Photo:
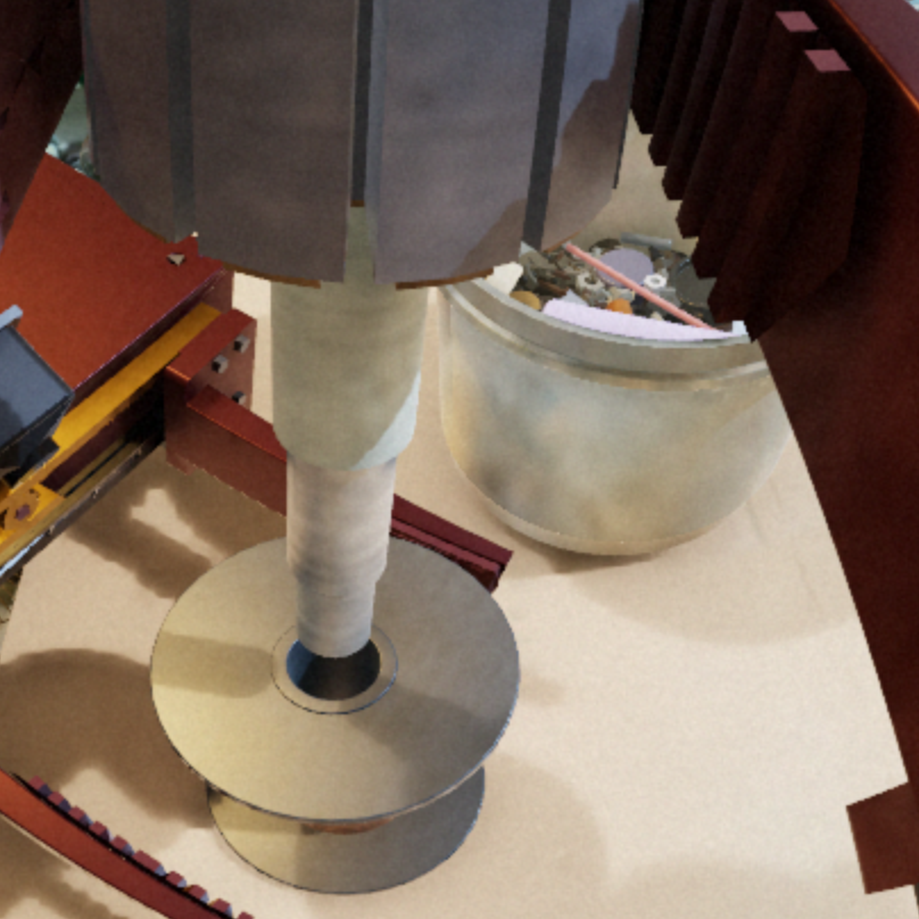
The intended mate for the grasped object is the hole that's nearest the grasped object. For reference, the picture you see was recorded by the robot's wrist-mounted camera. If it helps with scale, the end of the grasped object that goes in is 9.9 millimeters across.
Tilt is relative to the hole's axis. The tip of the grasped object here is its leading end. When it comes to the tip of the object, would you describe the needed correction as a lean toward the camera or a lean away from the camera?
Away

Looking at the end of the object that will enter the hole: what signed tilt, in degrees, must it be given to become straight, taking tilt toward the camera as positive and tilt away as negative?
-3.0°

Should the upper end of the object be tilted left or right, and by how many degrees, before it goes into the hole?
Left, 3.7 degrees

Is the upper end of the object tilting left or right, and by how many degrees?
Right, 3.7 degrees

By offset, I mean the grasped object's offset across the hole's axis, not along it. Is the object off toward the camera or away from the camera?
toward the camera

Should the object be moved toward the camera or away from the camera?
away from the camera

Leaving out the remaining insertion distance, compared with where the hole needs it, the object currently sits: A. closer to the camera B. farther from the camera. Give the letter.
A
